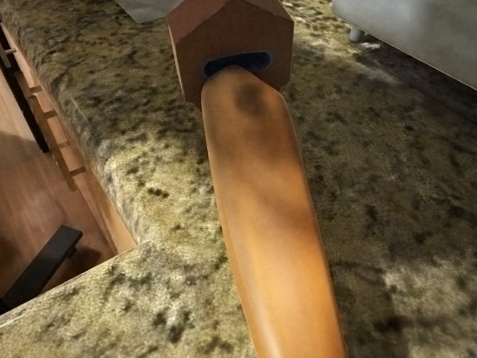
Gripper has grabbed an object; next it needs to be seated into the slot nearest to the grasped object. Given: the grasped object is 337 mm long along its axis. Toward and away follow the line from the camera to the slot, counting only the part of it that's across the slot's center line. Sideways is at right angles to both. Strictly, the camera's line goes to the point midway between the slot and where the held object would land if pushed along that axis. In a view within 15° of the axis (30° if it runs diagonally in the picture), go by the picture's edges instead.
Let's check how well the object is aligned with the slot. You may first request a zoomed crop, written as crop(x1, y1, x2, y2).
crop(140, 40, 370, 270)
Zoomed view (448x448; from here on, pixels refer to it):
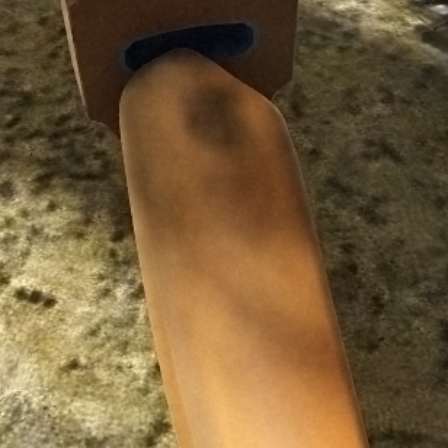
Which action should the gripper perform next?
Swing the object's back end 5° right and 7° away from the camera, pivoting on its leading end. Shift the object 4.3 mm right and 2.3 mm towards the camera. Then push it straight in.
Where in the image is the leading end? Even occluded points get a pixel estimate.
x=178, y=65
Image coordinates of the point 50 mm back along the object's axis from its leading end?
x=208, y=191
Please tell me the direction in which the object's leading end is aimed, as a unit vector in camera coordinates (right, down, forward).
[-0.13, -0.69, 0.71]
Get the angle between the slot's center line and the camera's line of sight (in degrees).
35°
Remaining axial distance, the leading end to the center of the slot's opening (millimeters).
1.3 mm
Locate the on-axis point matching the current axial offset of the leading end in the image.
x=191, y=50
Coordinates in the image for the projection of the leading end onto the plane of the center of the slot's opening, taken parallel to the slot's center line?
x=177, y=62
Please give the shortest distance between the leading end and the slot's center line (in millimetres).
4.9 mm
